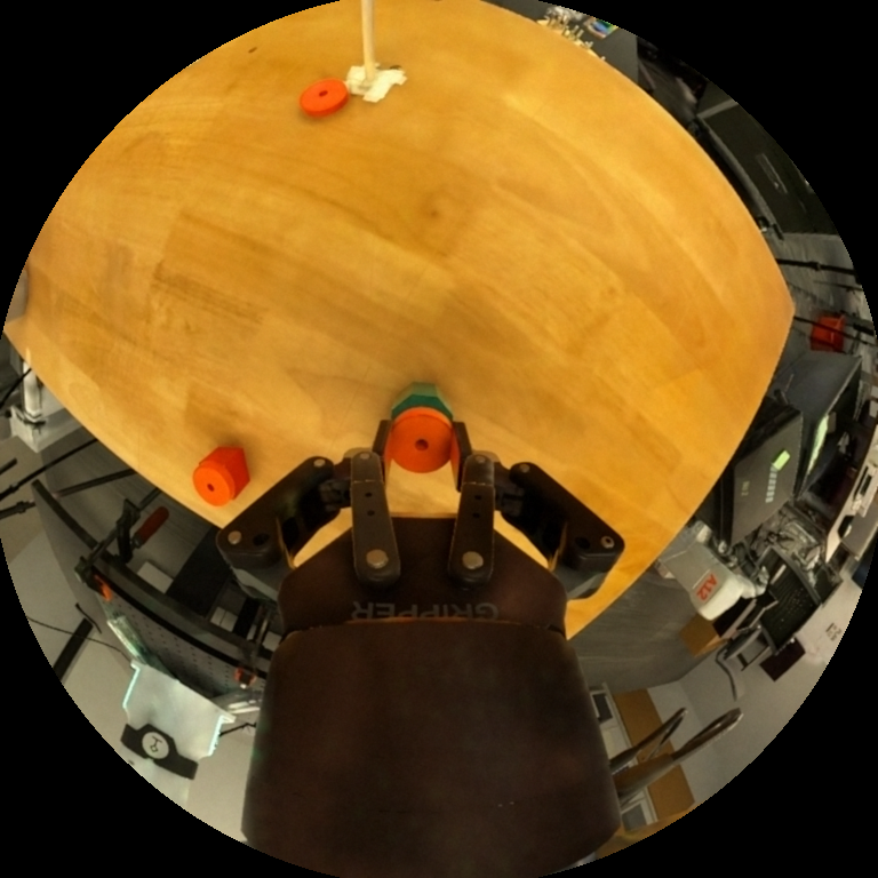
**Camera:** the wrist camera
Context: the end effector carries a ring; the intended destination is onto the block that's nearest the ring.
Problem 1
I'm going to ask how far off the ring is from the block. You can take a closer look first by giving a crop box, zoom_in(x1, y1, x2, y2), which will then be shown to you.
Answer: zoom_in(360, 360, 480, 480)
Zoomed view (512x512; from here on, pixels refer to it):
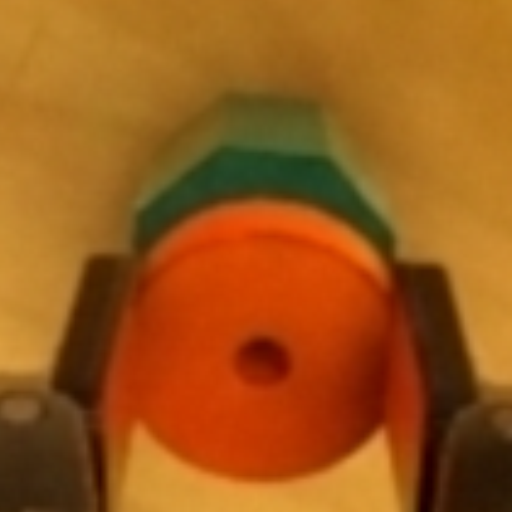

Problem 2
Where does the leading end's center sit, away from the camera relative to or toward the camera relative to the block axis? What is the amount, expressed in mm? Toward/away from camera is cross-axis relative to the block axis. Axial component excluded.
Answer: 2.5 mm away

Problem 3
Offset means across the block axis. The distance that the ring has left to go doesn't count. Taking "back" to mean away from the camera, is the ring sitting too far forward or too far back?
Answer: too far back

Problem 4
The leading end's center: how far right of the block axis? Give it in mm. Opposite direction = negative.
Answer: -0.1

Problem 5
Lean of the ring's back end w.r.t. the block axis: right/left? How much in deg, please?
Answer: 0.8° left

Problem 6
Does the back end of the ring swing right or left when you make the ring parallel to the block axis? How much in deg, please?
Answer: 0.8° right

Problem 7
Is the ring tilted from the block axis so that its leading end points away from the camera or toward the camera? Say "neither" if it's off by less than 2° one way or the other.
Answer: toward
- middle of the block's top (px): (262, 278)
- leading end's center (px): (263, 328)
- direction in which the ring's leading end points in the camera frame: [-0.04, -0.47, 0.88]
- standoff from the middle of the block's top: 12.6 mm
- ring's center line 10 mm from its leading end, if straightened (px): (263, 359)
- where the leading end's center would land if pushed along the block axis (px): (262, 295)
